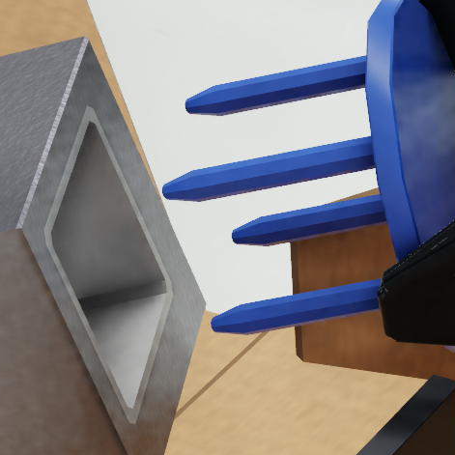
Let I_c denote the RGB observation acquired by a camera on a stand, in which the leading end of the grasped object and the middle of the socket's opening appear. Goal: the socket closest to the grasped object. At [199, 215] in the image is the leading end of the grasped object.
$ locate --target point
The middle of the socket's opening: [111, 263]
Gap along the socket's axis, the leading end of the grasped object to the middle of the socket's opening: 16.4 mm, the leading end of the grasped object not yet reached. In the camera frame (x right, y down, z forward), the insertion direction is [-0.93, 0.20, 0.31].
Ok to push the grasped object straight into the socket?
Not yet. Tilt the grasped object's rear end 3 deg nearer to the camera, pivoting on its leading end. Move the grasped object 4.2 mm toward the bottom of the picture and 2.6 mm further from the camera. Then slide it straight in.
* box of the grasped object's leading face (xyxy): [159, 94, 236, 338]
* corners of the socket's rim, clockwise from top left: [91, 115], [168, 287], [131, 414], [48, 238]
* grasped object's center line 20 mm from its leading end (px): [326, 191]
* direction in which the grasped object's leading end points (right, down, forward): [-0.95, 0.18, 0.25]
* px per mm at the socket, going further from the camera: 2.3
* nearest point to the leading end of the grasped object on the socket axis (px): [210, 241]
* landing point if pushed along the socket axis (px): [99, 238]
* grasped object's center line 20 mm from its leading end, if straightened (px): [323, 187]
